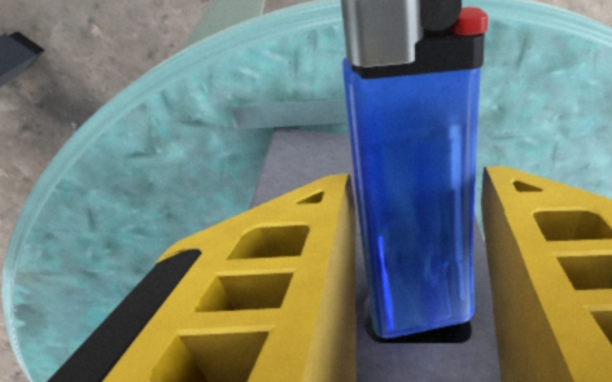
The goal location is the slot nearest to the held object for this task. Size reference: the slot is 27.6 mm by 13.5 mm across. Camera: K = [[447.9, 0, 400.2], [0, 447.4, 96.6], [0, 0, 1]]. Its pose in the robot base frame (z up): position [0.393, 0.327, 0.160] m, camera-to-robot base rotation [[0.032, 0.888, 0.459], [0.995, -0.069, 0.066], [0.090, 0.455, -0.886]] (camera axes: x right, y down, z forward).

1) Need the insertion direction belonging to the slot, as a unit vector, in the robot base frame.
[0.98, -0.21, 0.00]

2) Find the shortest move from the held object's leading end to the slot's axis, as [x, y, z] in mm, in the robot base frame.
[0.0, 0.1, -1.9]

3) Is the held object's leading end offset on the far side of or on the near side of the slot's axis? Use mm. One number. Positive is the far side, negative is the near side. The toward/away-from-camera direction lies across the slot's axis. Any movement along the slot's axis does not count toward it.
-2

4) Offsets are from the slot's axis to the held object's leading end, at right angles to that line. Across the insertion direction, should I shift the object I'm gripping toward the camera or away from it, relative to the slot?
I should shift it away from the camera.

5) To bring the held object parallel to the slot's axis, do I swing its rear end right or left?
Right

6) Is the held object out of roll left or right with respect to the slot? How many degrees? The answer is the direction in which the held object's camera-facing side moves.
Right, 3.5°

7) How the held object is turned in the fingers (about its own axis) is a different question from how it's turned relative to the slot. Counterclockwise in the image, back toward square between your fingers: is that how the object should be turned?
No

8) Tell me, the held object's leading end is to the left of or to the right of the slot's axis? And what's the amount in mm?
Right, 1 mm

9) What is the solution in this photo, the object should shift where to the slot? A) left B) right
A
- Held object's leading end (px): [422, 312]
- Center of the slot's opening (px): [417, 319]
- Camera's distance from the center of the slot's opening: 12.7 cm
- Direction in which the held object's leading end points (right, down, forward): [0.04, 0.90, 0.44]
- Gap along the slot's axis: 5 mm
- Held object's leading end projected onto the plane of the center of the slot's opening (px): [418, 326]
